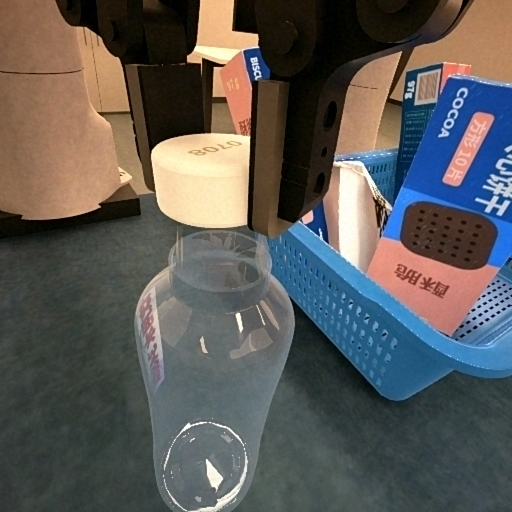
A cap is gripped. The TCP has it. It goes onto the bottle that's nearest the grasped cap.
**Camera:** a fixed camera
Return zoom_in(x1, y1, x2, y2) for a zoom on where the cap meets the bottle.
zoom_in(130, 110, 320, 300)
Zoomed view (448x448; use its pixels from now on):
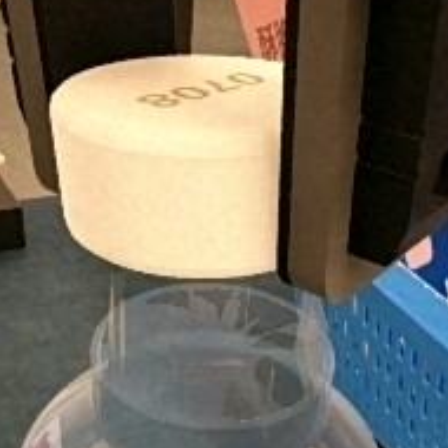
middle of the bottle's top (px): (218, 301)
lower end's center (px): (208, 216)
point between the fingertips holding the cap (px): (221, 177)
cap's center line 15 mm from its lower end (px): (205, 101)
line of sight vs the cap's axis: 65.5°
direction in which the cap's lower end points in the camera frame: [-0.04, 0.83, 0.56]
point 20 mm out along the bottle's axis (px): (229, 161)
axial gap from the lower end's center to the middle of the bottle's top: 10.1 mm
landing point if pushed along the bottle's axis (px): (204, 282)
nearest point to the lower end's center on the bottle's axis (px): (223, 234)
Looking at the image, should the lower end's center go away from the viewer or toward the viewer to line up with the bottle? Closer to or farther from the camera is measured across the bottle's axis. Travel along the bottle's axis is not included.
toward
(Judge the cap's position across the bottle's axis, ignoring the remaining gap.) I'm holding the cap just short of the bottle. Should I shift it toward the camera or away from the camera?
I should shift it toward the camera.
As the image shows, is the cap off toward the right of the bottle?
No
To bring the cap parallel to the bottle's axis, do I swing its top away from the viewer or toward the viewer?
toward
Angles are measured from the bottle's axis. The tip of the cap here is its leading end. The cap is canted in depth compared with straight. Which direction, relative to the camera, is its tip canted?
Toward the camera
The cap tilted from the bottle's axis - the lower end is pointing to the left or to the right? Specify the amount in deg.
right, 4.6°
